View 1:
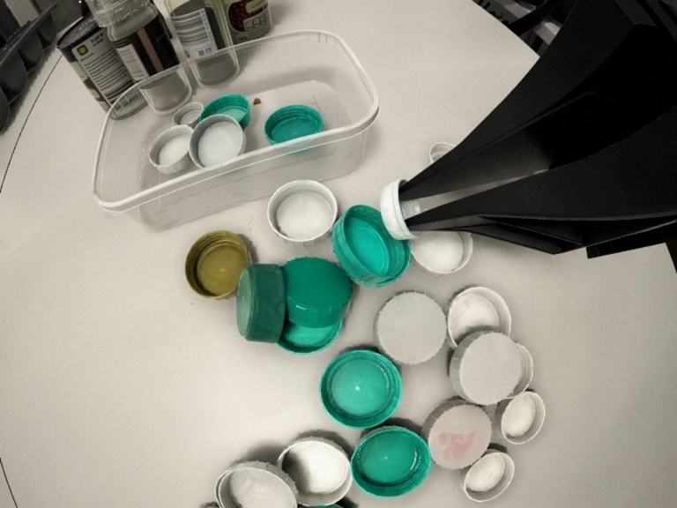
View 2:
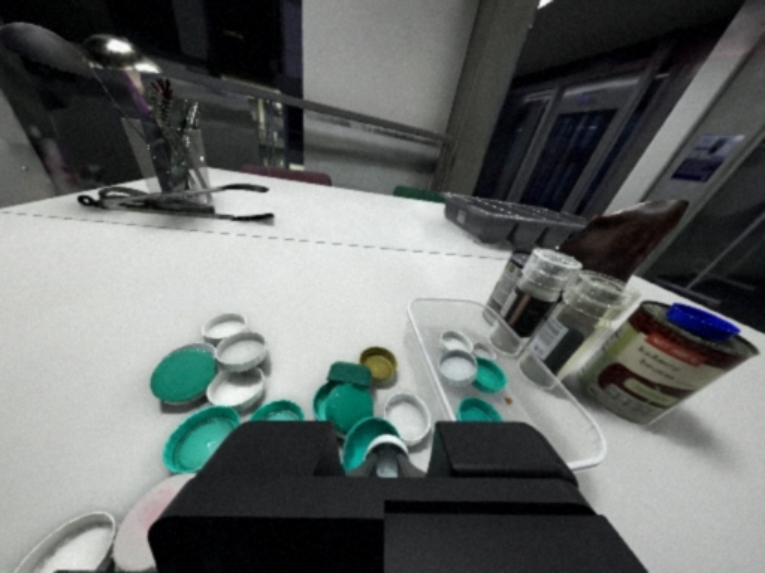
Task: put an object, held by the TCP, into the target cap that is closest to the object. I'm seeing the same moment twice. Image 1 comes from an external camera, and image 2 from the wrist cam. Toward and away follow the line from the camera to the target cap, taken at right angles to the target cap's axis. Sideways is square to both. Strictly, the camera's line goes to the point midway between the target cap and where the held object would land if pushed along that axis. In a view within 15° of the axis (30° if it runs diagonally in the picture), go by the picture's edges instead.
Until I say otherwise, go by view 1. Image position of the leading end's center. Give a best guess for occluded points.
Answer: x=391, y=212
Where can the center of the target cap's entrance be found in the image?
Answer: x=376, y=239
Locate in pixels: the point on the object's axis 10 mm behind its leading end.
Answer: x=411, y=208
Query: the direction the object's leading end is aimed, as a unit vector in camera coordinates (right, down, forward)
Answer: [-0.80, 0.16, 0.57]
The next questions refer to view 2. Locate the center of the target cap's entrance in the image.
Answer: x=373, y=452
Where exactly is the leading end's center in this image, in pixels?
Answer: x=387, y=456
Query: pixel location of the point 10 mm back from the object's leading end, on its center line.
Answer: x=387, y=467
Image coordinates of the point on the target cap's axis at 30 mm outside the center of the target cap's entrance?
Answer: x=383, y=470
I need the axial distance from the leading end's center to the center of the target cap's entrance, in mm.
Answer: 16
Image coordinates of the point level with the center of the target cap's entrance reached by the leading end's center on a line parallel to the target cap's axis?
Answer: x=381, y=448
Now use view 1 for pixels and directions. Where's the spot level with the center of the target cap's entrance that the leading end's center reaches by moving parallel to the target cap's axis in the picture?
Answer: x=369, y=229
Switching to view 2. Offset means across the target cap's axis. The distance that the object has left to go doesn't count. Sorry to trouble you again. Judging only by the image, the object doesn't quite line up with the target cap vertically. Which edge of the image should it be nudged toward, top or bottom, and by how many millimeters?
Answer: Bottom, 2 mm
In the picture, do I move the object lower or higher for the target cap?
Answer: Move it lower in the picture.
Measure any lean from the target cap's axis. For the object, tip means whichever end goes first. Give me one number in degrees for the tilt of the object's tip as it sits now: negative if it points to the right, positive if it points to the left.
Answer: -15°
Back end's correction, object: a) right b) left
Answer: a
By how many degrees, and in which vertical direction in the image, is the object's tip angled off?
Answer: 15° up
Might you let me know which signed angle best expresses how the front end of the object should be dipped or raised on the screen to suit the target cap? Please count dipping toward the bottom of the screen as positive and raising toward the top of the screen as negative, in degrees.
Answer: +15°
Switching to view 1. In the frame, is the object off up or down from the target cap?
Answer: up
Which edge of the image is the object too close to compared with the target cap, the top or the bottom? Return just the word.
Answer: top
